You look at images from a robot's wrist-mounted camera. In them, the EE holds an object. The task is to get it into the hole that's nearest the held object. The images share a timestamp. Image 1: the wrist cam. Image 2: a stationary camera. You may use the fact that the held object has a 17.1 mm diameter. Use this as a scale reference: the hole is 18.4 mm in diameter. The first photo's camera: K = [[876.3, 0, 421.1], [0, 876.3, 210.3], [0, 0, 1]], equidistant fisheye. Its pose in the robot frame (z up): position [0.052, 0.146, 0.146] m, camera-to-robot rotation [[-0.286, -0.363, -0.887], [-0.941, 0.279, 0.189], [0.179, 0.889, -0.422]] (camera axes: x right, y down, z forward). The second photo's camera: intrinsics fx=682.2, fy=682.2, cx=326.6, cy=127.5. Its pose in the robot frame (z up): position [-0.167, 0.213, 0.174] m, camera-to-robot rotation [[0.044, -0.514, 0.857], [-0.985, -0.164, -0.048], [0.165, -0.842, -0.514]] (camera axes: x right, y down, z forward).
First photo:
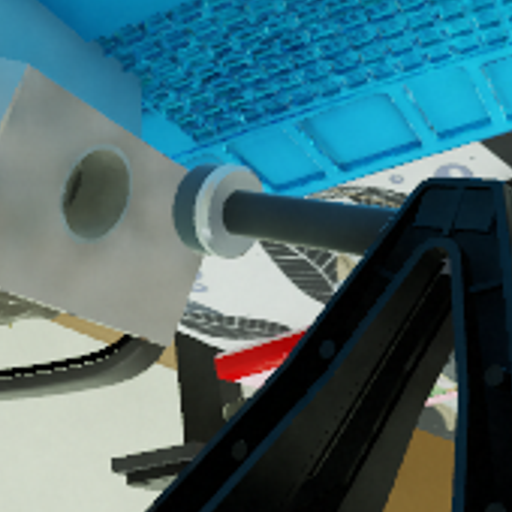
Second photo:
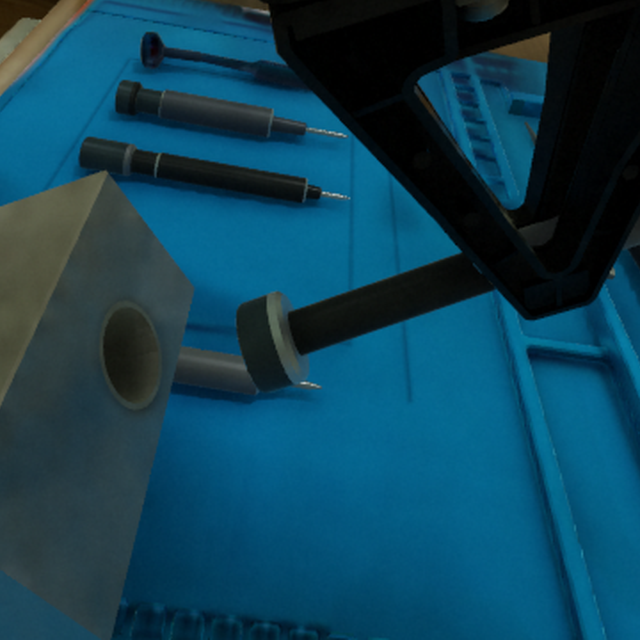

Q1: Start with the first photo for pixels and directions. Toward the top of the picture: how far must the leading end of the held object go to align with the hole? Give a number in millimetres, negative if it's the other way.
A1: -3.9

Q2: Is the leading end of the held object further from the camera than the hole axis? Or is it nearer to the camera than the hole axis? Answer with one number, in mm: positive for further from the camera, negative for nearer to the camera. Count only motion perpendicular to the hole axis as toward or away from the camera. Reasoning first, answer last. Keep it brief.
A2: The first photo: leading end at (203, 207), hole at (97, 194)
The second photo: leading end at (250, 348), hole at (132, 353)
Let g be the gap along the axis, d the offset away from the first photo's camera, and s the offset downward in the first photo
s ≈ -3.9 mm
In the first photo it looks 19.7 mm out along the axis: 0.73 g + 0.69 d + 0.01 s = 19.7
In the second photo it looks 20.9 mm out along the axis: 0.84 g - 0.33 d - 0.44 s = 20.9
Solving: g = 24.1 mm, d = 3.1 mm
Answer: 3.1

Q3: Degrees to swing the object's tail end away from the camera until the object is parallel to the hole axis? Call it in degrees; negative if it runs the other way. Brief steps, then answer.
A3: If it were straight, the object would be seen about 54° from end-on
It's seen about 45° from end-on
Its tail end leans 54 - 45 = 9° nearer to the camera, so its leading end points further from the camera
Answer: 9

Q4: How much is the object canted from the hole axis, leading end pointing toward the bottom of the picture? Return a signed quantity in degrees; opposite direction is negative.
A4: 6
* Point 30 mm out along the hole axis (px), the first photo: (212, 232)
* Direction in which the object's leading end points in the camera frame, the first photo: [-0.85, -0.10, 0.51]
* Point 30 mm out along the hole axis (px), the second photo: (270, 316)
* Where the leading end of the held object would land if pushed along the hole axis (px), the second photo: (140, 377)
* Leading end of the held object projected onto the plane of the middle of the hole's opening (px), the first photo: (113, 179)
